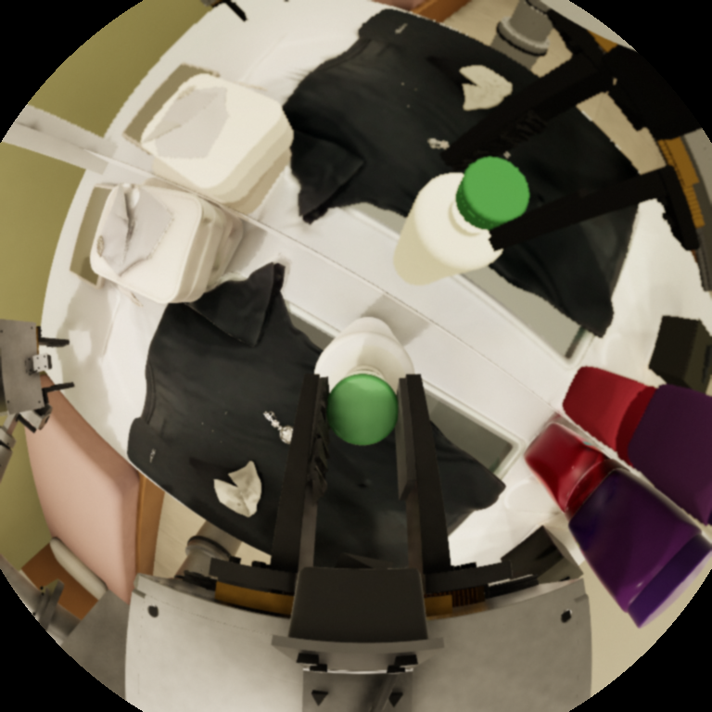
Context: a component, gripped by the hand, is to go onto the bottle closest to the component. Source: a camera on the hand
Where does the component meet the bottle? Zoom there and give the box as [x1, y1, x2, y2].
[310, 330, 410, 430]
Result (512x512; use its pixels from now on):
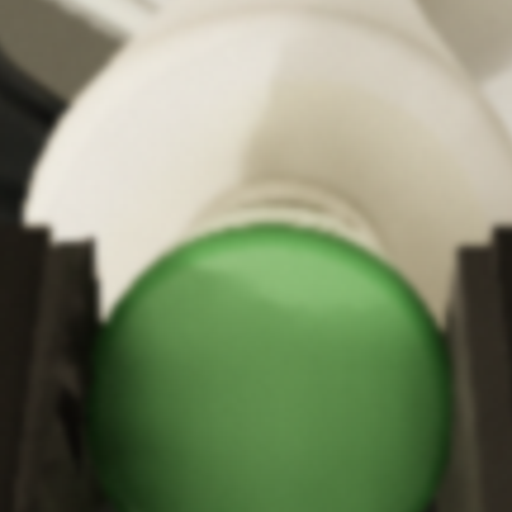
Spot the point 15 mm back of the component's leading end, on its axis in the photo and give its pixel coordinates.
[271, 391]
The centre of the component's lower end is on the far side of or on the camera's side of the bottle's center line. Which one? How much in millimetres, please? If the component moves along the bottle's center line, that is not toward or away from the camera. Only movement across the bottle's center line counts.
0 mm
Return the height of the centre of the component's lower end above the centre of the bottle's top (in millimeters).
19
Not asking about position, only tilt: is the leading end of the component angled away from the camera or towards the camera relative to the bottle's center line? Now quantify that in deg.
10° away
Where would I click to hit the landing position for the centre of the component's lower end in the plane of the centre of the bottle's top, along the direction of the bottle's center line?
[276, 309]
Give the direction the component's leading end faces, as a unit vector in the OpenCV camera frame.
[0.03, -0.01, 1.00]
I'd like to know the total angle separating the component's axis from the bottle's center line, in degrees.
10
